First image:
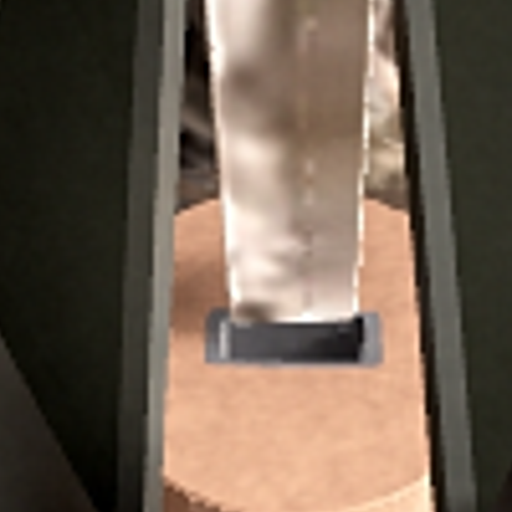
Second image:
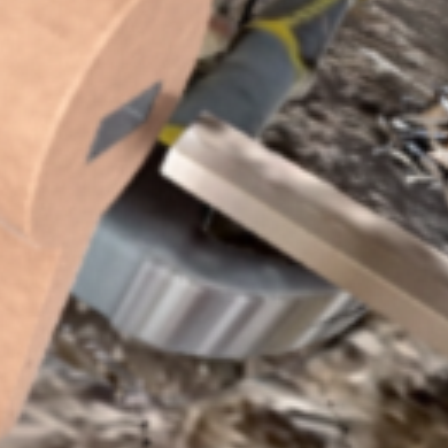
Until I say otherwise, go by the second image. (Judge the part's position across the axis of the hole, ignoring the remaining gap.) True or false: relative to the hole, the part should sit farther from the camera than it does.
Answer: True
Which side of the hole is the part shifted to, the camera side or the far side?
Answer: The camera side, 0.8 mm.
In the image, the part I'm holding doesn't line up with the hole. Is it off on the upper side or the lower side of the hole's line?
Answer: upper
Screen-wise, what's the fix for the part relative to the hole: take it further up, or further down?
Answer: Take it further down on the screen.
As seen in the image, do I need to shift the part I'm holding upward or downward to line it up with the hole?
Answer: downward
